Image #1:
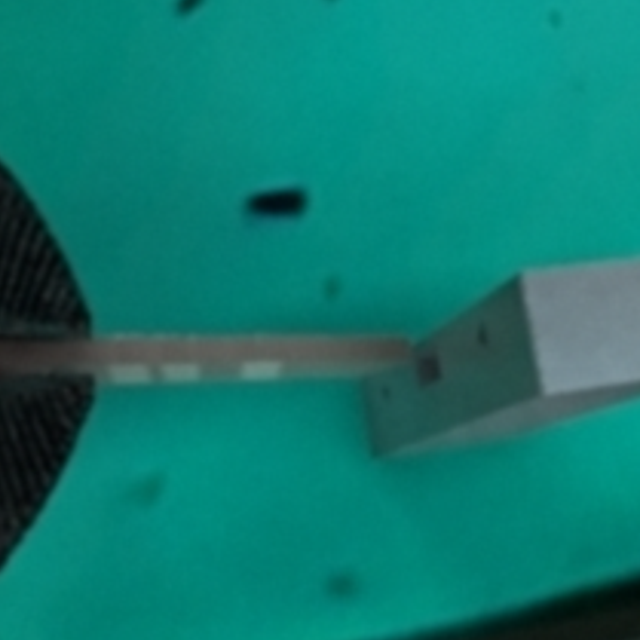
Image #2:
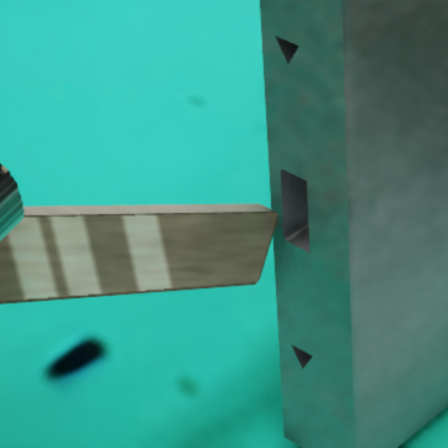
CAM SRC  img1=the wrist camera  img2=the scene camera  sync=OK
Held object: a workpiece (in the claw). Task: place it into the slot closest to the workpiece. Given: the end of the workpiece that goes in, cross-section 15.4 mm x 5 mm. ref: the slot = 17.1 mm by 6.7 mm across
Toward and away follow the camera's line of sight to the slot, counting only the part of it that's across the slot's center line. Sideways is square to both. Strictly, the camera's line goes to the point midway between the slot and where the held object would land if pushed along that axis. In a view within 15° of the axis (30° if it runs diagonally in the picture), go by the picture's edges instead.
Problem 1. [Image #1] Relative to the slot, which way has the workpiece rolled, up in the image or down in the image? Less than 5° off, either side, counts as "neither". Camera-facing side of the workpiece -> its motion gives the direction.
neither

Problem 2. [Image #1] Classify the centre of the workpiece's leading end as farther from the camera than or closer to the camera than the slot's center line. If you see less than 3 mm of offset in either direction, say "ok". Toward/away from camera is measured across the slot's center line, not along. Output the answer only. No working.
Farther

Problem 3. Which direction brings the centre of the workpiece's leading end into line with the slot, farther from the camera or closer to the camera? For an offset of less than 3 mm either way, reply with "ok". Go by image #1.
Closer

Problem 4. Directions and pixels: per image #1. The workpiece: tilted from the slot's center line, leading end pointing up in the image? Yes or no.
No

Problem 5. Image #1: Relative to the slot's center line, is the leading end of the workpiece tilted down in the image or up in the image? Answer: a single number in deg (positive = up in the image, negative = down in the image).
-5

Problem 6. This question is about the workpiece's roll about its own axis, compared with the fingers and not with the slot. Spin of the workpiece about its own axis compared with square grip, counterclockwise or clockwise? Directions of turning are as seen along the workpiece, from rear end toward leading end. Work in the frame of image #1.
Counterclockwise

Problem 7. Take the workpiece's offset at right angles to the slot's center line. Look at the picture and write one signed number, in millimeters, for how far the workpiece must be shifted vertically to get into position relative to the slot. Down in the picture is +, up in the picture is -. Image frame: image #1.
+3.7 mm

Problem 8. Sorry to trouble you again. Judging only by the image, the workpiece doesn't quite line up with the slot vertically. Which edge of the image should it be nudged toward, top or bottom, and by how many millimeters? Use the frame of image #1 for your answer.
Bottom, 3.7 mm

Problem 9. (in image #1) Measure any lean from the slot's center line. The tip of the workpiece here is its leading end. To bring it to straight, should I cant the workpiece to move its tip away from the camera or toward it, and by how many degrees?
Tip toward the camera, 28°

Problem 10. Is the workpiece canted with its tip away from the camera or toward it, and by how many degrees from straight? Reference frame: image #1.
Tip away from the camera, 28°
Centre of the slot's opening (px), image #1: (427, 368)
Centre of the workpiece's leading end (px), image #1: (391, 355)
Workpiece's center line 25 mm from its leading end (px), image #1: (297, 357)
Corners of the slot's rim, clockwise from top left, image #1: (414, 359), (436, 345), (442, 378), (419, 390)
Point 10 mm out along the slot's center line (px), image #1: (380, 375)
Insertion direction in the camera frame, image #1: [0.95, -0.15, 0.28]
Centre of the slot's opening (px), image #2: (295, 210)
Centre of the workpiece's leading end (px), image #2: (260, 243)
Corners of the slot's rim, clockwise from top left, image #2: (280, 168), (306, 180), (309, 253), (284, 239)
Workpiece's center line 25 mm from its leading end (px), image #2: (173, 246)
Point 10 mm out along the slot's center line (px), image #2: (259, 235)
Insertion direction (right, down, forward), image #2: [0.69, -0.46, 0.56]
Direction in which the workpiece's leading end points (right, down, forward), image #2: [0.67, 0.00, 0.75]
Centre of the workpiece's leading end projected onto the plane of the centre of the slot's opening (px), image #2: (278, 230)
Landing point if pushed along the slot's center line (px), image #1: (415, 352)

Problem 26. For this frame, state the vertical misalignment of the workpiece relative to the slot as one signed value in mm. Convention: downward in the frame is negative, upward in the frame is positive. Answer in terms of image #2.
-1.3 mm
